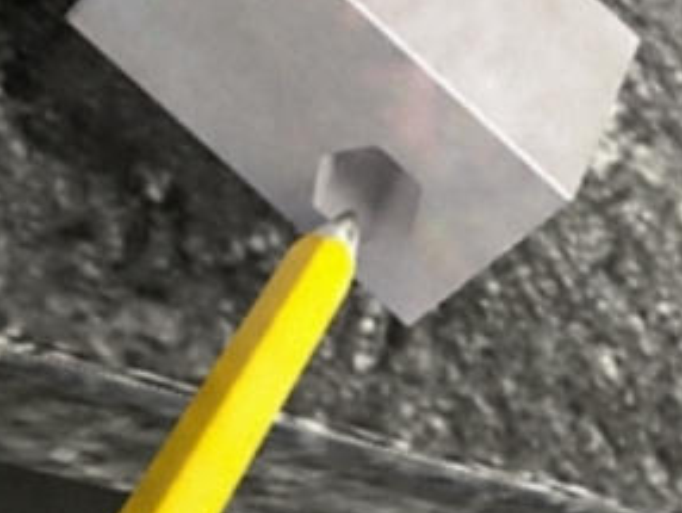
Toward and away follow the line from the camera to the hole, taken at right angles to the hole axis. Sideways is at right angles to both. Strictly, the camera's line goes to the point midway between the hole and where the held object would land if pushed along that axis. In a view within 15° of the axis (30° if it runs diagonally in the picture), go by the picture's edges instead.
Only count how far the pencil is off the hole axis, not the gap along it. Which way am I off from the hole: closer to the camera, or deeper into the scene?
Deeper into the scene.
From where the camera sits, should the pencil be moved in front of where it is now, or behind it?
in front
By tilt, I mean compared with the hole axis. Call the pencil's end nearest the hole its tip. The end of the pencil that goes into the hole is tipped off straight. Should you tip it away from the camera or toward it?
toward
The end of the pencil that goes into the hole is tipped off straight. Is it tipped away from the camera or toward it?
away
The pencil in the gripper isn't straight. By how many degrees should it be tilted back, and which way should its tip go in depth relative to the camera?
5°, tip toward the camera
